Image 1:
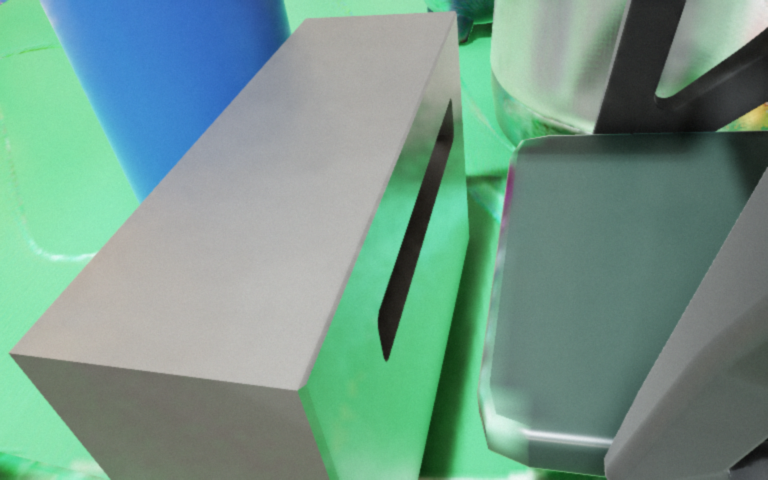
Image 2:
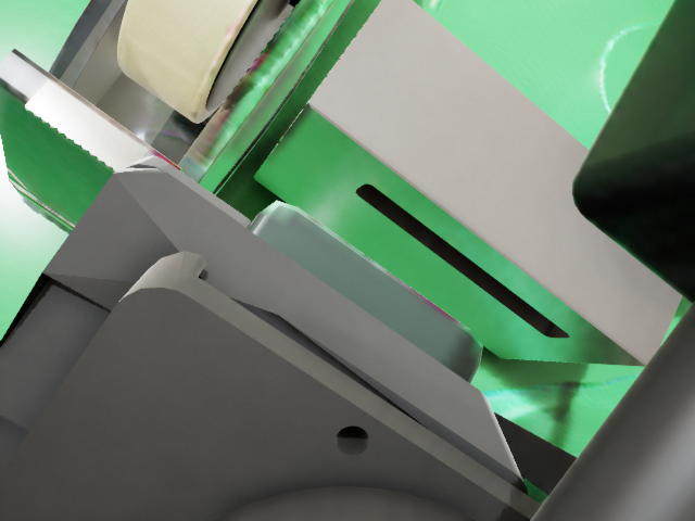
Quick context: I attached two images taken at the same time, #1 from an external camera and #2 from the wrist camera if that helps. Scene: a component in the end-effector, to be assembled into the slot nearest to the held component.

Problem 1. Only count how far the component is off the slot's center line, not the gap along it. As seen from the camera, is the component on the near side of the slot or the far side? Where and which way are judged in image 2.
near
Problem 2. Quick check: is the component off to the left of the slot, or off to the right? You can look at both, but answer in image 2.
It's off to the left.
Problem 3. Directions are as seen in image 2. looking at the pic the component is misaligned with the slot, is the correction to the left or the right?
to the right
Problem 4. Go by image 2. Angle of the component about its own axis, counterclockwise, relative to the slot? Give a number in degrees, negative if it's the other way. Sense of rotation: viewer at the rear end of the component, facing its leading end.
1
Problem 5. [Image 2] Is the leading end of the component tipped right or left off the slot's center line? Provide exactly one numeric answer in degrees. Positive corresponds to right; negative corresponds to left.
-1
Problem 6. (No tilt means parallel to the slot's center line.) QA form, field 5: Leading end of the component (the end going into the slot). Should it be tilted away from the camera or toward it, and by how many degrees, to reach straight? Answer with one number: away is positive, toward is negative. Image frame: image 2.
-2°
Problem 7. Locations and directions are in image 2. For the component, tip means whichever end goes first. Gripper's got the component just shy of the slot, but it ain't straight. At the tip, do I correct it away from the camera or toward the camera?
Toward
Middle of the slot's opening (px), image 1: x=424, y=205
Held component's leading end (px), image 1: x=497, y=261
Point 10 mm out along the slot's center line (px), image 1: x=468, y=207
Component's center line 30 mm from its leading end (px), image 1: x=668, y=267
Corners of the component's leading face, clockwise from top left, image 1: x=510, y=141, x=511, y=172, x=476, y=444, x=472, y=411
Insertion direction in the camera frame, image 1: [-0.96, -0.05, 0.27]
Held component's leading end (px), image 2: x=383, y=271
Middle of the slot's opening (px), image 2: x=464, y=265
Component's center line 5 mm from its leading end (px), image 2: x=375, y=285
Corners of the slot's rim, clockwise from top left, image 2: x=352, y=191, x=367, y=181, x=573, y=338, x=547, y=337
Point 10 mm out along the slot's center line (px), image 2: x=449, y=291
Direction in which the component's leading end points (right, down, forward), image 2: [0.50, -0.81, 0.30]
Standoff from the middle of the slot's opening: 19 mm
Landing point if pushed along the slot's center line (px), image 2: x=414, y=221
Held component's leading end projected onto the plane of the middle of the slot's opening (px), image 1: x=401, y=255
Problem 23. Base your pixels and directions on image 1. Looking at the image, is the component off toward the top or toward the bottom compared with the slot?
It's off toward the bottom of the image.
